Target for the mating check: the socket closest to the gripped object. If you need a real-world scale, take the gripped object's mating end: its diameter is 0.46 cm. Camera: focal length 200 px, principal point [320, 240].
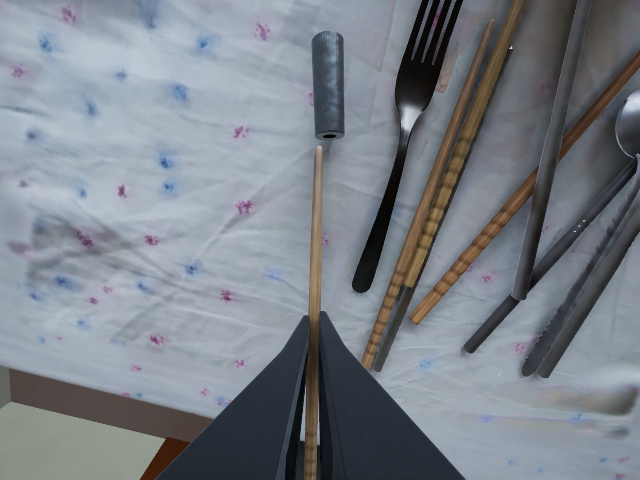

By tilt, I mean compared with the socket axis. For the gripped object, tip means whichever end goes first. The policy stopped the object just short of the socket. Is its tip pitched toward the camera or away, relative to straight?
Its tip is pitched away from the camera.
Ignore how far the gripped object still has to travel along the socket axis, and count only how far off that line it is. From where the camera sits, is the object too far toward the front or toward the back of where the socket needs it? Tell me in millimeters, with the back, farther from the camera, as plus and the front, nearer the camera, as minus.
-5.2 mm
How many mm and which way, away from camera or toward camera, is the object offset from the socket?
5.2 mm toward the camera.
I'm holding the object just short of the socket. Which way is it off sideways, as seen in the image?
Left.
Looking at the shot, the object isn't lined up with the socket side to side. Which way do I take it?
Right
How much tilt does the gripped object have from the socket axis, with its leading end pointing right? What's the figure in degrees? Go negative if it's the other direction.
+3.7
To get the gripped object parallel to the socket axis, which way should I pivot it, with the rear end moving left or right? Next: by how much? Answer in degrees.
3.7° right
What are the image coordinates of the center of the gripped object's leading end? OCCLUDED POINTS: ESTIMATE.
[318, 146]
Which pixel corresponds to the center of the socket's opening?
[329, 136]
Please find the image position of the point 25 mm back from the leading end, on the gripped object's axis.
[317, 203]
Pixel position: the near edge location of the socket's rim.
[329, 134]
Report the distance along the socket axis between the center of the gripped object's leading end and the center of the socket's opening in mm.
5.2 mm
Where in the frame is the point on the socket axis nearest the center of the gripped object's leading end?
[330, 148]
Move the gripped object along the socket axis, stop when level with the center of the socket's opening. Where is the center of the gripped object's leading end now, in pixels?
[318, 133]
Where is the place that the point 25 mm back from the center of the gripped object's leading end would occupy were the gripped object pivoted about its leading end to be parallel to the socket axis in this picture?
[321, 203]
